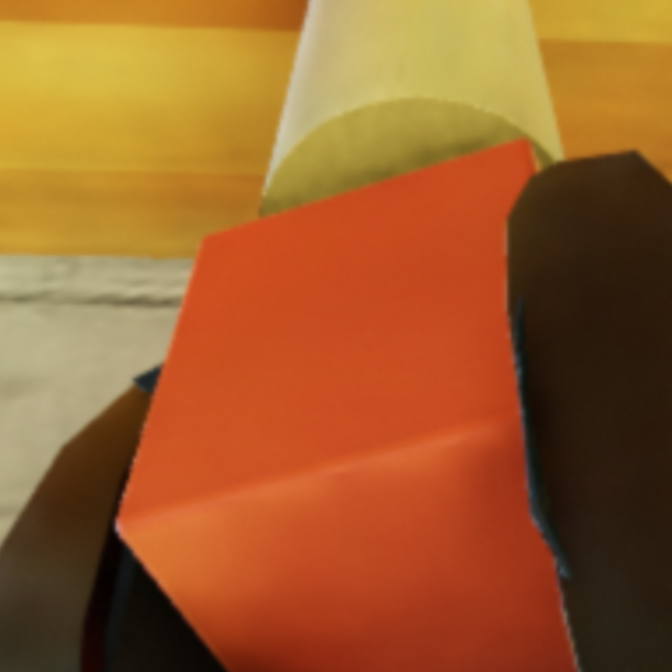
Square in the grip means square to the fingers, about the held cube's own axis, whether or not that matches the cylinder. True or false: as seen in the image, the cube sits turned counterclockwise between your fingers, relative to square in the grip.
False
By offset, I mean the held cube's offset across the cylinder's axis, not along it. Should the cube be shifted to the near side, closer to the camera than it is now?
Yes
